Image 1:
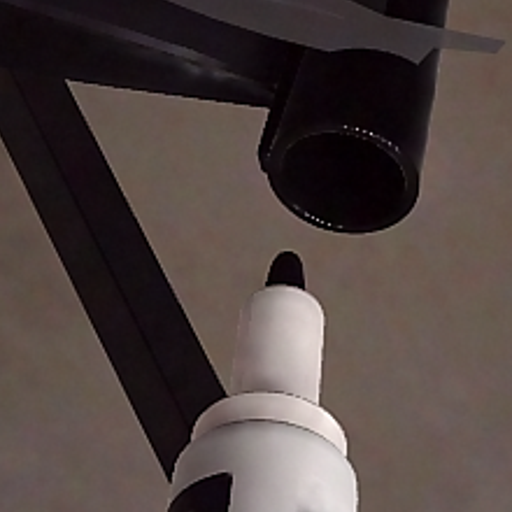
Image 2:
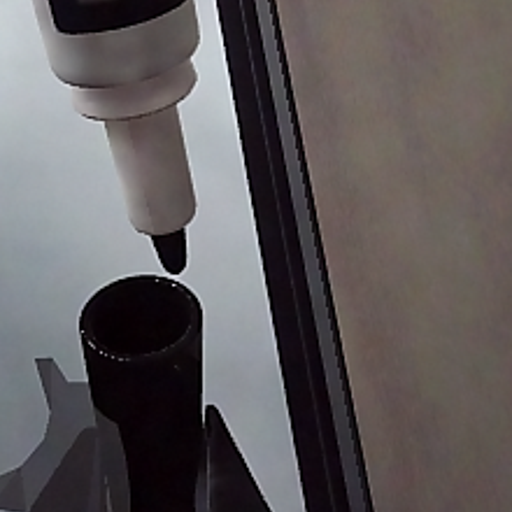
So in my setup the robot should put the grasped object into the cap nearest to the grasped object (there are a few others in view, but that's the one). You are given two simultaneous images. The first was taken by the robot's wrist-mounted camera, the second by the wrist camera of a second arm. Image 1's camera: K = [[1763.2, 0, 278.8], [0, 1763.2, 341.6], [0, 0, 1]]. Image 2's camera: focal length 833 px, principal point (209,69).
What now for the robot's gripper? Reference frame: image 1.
Tilt the grasped object's back end 6° left and 7° away from the camera, pivoting on its leading end. Move the grasped object 0.30 cm right and 0.35 cm toward the camera. Then push it straight in.
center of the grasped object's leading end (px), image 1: (288,255)
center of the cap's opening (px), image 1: (341,182)
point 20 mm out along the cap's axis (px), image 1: (300,348)
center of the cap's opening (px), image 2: (140,314)
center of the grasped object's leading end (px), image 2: (176,272)
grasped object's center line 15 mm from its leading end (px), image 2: (150,155)
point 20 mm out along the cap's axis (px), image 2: (130,169)
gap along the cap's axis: 0.72 cm
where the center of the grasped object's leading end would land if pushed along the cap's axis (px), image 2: (179,321)
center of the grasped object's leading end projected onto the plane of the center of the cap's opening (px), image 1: (303,198)
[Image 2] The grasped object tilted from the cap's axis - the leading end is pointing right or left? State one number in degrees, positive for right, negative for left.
+8
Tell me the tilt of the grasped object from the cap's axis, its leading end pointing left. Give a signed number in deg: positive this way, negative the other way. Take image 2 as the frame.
-8
